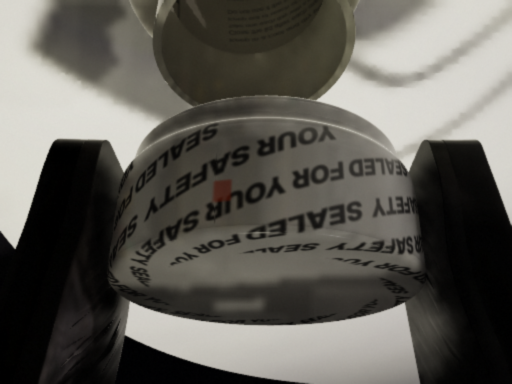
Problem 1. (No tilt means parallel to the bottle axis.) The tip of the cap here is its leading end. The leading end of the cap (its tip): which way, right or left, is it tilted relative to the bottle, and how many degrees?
Right, 6°
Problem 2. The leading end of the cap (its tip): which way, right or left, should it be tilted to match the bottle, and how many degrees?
Left, 6°
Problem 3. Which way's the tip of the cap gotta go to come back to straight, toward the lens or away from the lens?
Away
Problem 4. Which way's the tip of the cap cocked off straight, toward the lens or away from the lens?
Toward
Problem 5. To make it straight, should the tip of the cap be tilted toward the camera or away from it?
The tip should be tilted 6° away from the camera.
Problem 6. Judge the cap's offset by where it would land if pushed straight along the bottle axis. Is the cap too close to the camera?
No.
